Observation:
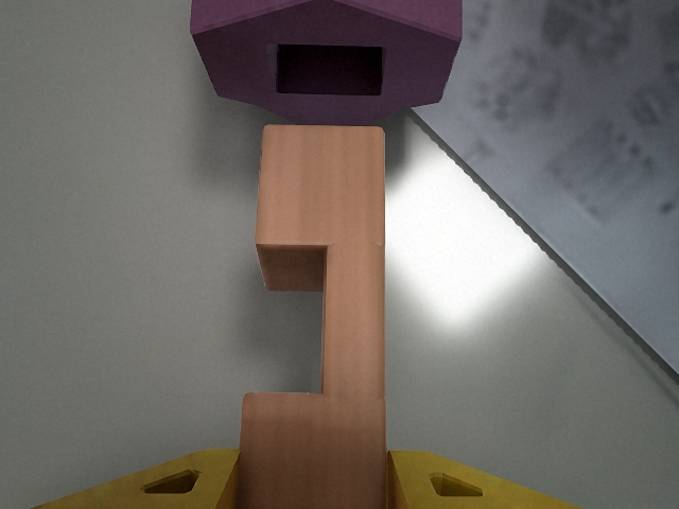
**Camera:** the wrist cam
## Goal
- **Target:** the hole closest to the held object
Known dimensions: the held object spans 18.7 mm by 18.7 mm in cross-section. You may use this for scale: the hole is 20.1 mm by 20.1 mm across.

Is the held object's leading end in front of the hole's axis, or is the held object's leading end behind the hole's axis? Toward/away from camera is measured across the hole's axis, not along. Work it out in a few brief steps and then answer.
Leading end at [324, 155], hole at [327, 71]
Gap along the axis ≈ 17.9 mm
Pushed straight in, it lands at [328, 54]
Its miss has a component of 17.5 px toward the viewer
Scale that way ≈ 2.57 px/mm
Offset = 17.5 / 2.57 = 6.8 mm
Answer: In front
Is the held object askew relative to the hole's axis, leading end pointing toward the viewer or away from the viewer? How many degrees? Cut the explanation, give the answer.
Away, 14 degrees
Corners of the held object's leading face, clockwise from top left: [262, 121], [385, 124], [378, 185], [271, 183]
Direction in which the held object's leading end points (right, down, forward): [0.02, -0.91, 0.41]
